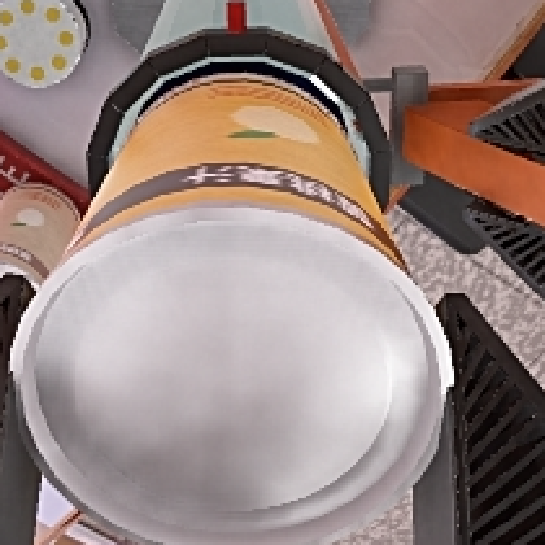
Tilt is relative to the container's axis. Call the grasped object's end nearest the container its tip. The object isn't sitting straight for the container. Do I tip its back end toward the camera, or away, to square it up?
Away
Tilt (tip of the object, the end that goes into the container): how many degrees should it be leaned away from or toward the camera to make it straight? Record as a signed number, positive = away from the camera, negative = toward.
-7°
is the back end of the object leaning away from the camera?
no
